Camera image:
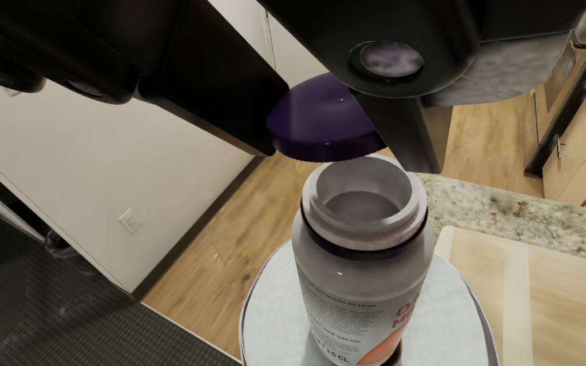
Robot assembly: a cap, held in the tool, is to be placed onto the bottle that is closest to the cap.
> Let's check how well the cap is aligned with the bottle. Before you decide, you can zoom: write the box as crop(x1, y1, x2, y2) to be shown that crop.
crop(190, 0, 480, 290)
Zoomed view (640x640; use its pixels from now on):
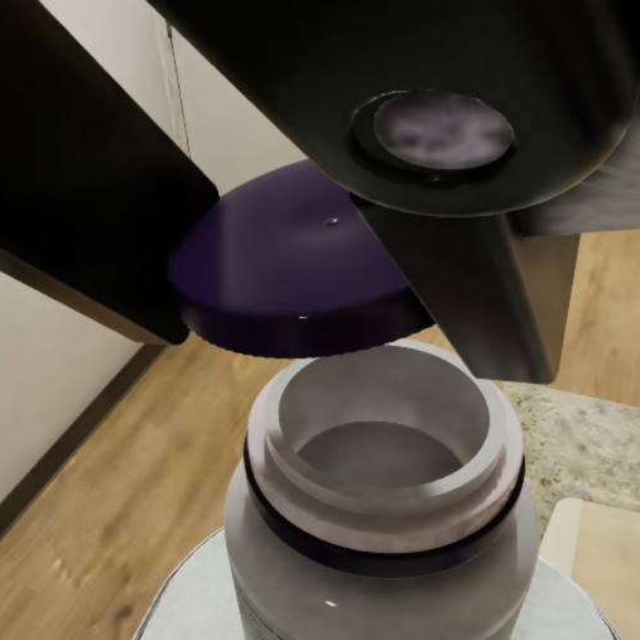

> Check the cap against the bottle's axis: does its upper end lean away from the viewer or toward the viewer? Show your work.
Leading end at (333,256)
10 mm back along its center line: (318,173)
If it were straight, that would be at (333,172)
The difference has a component of 1.5 px away from the viewer
At about 4.3 px/mm, that's 1.5 / 4.3 = 0.3 mm
Its upper end leans asin(0.3 / 10) = 2° that way, so its leading end points toward the viewer
Answer: Away

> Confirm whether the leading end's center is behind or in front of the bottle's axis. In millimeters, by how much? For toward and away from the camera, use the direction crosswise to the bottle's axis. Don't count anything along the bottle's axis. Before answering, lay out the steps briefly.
Leading end at (333,256), bottle at (380,407)
Gap along the axis ≈ 23.2 mm
Pushed straight on, it lands at (334,401)
Its miss has a component of 4.8 px away from the viewer
Scale that way ≈ 5.05 px/mm
Offset = 4.8 / 5.05 = 1.0 mm
Answer: Behind, 1.0 mm

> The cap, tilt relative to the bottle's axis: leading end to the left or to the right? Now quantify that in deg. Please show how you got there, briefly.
Leading end at (333,256)
10 mm back along its center line: (318,173)
If it were straight, that would be at (333,172)
The difference has a component of 15.5 px to the left
At about 9.62 px/mm, that's 15.5 / 9.62 = 1.6 mm
Its upper end leans asin(1.6 / 10) = 9° that way, so its leading end points to the right
Answer: Right, 9 degrees

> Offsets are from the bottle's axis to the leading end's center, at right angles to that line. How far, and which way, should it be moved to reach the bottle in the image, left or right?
6.3 mm right

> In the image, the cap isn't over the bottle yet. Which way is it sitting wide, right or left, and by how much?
Left, 6.3 mm

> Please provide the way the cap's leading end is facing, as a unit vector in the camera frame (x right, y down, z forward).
[0.27, 0.74, 0.62]

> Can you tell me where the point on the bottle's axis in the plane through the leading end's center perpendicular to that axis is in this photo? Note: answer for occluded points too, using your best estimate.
(390,259)
